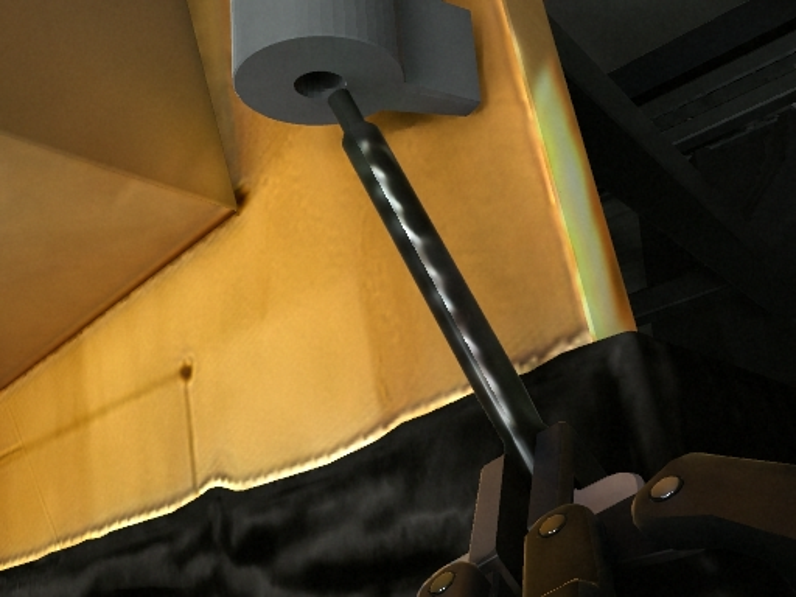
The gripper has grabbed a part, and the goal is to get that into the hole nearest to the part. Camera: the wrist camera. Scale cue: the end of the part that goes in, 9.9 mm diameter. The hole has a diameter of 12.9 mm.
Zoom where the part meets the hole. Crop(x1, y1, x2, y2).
crop(250, 20, 450, 220)
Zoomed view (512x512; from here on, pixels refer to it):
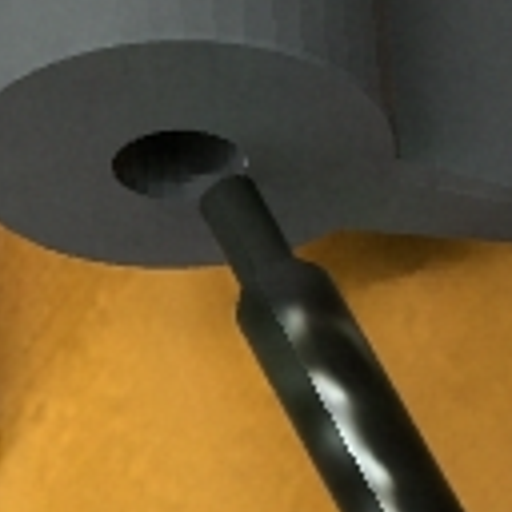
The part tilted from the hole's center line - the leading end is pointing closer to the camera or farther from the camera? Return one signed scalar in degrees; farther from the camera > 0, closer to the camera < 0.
8
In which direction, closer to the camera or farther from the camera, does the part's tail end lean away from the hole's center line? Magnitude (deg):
8° closer
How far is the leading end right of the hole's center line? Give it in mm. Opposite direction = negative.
4.4
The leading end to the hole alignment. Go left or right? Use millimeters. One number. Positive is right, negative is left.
-4.4
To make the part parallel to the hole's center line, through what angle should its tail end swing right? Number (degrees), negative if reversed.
-21
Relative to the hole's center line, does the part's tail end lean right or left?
right
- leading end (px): (226, 197)
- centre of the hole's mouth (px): (179, 166)
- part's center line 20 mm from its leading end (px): (315, 357)
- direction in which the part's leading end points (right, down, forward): [-0.44, -0.83, 0.34]
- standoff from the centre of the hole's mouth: 3.7 mm
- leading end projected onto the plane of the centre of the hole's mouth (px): (224, 163)
